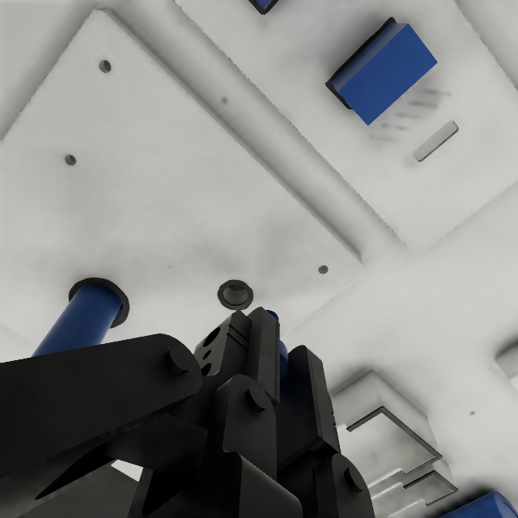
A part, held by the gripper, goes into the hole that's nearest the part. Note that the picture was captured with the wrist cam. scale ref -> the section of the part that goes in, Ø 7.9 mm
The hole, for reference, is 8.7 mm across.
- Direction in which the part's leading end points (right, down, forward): [0.02, -0.37, 0.93]
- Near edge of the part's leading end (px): (267, 308)
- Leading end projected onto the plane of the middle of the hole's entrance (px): (267, 301)
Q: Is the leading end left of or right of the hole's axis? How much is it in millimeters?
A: Right, 11.3 mm
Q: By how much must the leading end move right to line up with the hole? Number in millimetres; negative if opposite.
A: -11.3
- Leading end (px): (266, 319)
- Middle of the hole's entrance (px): (235, 295)
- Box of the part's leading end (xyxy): [255, 308, 278, 329]
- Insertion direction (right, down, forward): [0.02, -0.47, 0.88]
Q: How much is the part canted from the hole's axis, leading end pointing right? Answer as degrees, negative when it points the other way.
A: 0.5
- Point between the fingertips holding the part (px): (265, 365)
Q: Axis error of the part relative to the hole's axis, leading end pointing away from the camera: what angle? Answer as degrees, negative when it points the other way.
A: 6.7
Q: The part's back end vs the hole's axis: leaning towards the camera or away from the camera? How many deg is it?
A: Towards, 6.7°
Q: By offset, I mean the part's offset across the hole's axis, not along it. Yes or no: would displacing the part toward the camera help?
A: Yes
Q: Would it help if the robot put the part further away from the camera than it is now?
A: No
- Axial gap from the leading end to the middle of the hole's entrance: 10.6 mm
